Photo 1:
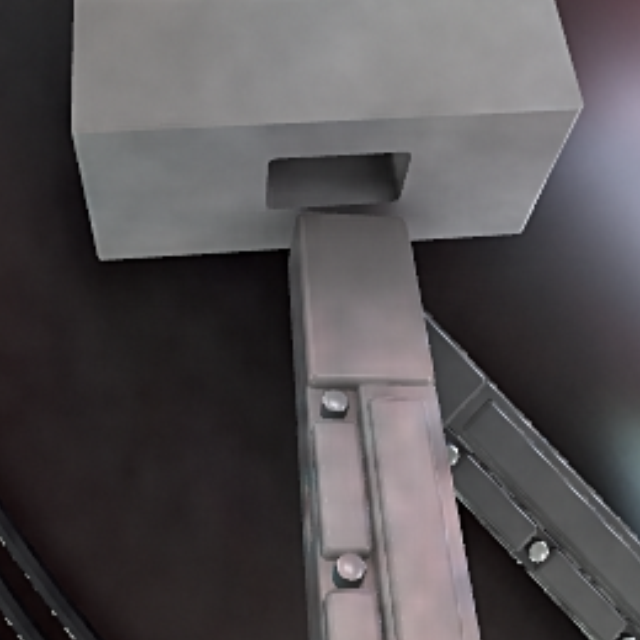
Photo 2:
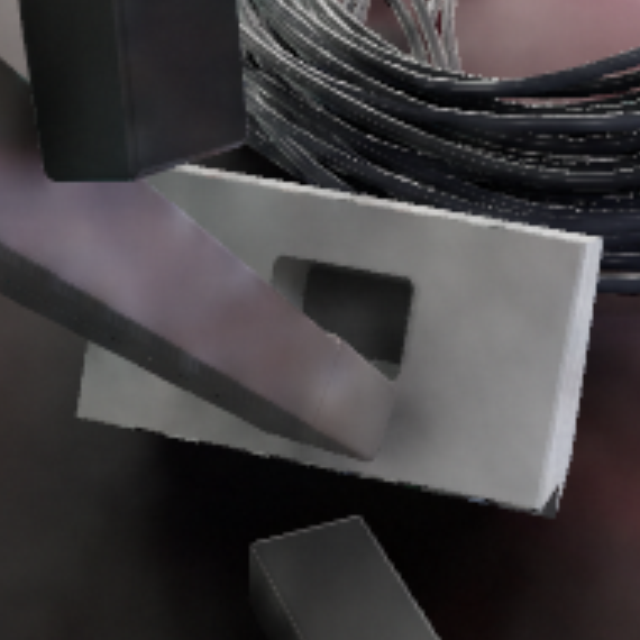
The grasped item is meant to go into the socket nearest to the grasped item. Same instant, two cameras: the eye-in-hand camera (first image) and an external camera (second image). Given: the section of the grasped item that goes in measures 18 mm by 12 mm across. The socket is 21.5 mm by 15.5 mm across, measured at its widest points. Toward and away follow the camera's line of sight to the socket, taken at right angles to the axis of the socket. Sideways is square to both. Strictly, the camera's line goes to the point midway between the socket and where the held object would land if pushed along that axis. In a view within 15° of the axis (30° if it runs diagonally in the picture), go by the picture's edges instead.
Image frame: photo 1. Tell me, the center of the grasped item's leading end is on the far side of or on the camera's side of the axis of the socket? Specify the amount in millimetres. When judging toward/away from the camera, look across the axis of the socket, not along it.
13.1 mm to the far side
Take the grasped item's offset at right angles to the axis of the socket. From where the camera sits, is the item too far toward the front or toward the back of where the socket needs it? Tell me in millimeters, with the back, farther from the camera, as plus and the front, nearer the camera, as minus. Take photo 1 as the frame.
+13.1 mm
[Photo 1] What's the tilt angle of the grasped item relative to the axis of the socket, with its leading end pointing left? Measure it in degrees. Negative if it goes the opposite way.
-1
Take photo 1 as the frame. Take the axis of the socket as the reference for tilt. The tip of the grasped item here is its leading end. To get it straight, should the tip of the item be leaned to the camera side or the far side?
Lean it 18° to the camera side.
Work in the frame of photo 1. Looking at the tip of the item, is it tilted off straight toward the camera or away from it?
Away
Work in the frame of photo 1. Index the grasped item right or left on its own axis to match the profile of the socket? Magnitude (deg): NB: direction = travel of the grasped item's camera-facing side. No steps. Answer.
5 degrees left
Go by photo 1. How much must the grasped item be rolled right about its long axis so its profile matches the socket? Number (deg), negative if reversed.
-5
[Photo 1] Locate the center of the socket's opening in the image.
(336, 181)
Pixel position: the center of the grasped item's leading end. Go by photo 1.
(346, 237)
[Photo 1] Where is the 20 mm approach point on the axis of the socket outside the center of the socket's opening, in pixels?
(352, 302)
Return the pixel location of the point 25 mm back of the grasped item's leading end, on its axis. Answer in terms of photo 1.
(361, 362)
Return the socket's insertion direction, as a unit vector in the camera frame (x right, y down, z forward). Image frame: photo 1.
[-0.11, -0.83, 0.54]
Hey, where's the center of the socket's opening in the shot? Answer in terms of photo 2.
(336, 318)
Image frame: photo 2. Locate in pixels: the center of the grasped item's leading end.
(331, 409)
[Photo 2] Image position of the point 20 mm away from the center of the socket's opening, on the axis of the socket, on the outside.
(295, 329)
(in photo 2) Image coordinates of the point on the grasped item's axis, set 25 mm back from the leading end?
(279, 375)
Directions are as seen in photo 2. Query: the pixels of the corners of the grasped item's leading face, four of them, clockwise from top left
(288, 354), (401, 387), (375, 466), (261, 431)
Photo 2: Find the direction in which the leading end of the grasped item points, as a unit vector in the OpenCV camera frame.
[0.14, 0.26, 0.96]
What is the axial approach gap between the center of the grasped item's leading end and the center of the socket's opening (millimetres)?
3.3
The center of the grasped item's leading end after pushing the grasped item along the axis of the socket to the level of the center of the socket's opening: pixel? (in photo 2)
(337, 406)
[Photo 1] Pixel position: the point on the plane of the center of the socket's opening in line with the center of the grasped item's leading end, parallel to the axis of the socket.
(344, 219)
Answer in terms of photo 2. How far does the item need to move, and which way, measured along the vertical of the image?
12.3 mm toward the top
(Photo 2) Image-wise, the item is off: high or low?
Low
